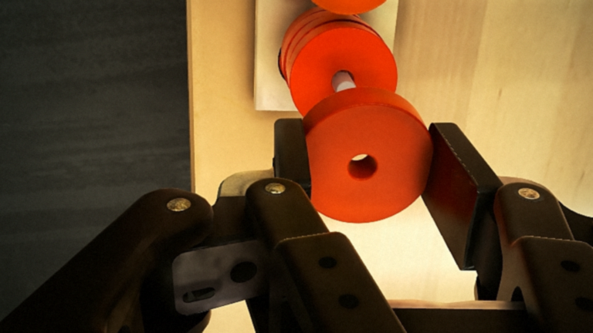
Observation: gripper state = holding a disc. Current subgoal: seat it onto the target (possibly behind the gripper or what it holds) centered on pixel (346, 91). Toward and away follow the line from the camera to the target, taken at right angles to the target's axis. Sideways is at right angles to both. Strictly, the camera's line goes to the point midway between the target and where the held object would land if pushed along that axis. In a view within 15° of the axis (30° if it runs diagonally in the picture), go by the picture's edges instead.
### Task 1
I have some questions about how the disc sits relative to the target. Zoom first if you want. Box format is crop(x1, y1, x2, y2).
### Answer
crop(270, 10, 480, 220)
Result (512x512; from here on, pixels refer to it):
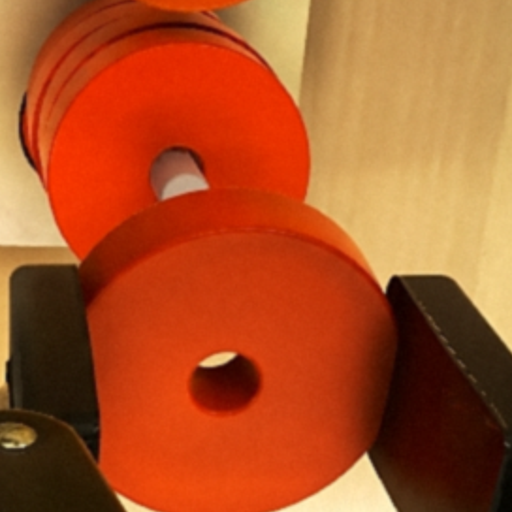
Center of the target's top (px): (186, 198)
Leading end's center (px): (217, 336)
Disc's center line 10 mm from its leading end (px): (231, 382)
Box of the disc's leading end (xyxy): [53, 186, 380, 470]
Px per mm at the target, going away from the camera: 7.1
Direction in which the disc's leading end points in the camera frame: [-0.06, -0.52, 0.85]
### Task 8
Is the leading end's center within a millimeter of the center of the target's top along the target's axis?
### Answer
No
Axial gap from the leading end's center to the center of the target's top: 35 mm
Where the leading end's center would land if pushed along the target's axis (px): (169, 237)
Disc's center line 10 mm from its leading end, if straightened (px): (234, 372)
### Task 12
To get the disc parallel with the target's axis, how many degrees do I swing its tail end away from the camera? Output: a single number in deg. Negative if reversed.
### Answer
-5
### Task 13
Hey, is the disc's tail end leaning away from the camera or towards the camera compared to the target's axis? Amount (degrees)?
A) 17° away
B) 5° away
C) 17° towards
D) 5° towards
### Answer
B
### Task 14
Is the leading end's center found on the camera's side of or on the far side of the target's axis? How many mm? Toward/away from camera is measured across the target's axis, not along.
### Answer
Far side, 4 mm
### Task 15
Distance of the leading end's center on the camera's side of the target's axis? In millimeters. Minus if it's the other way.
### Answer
-4
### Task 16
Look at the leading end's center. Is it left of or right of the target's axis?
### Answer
Left
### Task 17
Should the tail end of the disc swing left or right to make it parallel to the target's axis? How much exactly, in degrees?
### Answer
Right, 5°
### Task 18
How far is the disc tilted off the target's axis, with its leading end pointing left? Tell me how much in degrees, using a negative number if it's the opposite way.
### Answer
-5
